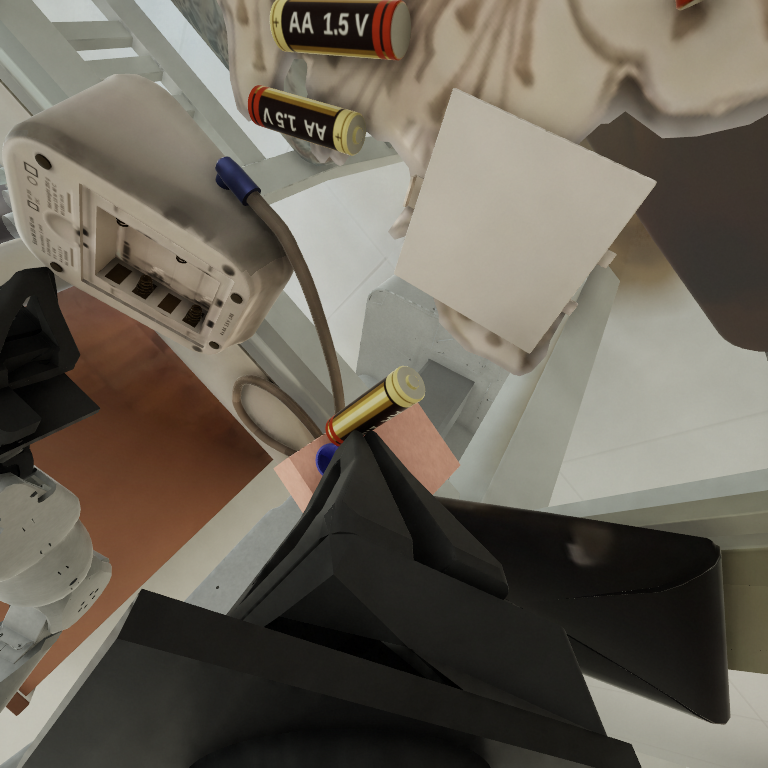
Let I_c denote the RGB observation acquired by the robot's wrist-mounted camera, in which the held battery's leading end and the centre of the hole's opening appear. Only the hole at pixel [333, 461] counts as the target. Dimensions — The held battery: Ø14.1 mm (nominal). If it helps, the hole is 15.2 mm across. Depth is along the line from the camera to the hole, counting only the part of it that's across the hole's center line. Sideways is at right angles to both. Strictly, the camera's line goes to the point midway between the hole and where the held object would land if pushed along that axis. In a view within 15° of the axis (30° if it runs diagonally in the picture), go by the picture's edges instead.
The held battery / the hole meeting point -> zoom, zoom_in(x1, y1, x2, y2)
zoom_in(250, 350, 410, 510)
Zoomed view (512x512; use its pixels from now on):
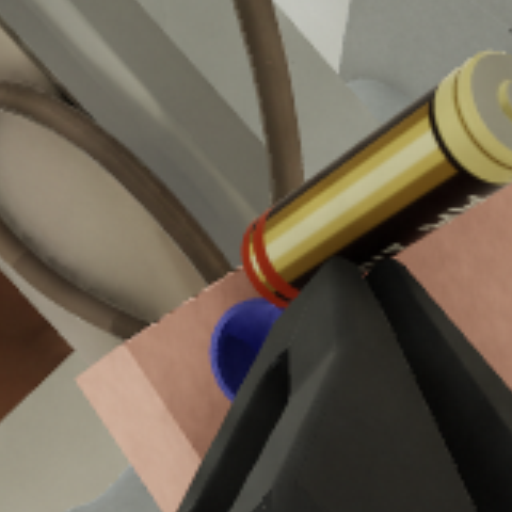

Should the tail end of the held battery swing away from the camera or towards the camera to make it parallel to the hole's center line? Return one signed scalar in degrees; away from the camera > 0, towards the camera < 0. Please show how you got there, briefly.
If it were straight, the held battery would be seen about 33° from end-on
It's seen about 39° from end-on
Its tail end leans 39 - 33 = 6° away from the camera, so its leading end points towards the camera
=> -6

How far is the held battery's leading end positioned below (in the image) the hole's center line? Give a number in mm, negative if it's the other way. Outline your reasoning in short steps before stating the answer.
Leading end at (283, 263), hole at (265, 357)
Gap along the axis ≈ 13.2 mm
Pushed straight in, it lands at (241, 291)
Its miss has a component of 67.7 px up in the image
Scale that way ≈ 7.02 px/mm
Offset = 67.7 / 7.02 = 9.6 mm
=> -9.6

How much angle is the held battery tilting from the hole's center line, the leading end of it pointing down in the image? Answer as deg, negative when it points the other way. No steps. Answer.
0

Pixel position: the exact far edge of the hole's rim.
(304, 331)

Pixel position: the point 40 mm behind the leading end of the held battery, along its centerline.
(467, 138)

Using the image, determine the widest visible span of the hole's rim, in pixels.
108 px

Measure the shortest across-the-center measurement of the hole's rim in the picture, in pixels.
94 px

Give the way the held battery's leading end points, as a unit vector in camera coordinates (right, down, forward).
[-0.60, 0.44, 0.66]

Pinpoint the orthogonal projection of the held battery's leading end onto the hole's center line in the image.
(309, 331)

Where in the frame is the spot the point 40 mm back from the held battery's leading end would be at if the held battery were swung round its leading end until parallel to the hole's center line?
(443, 152)
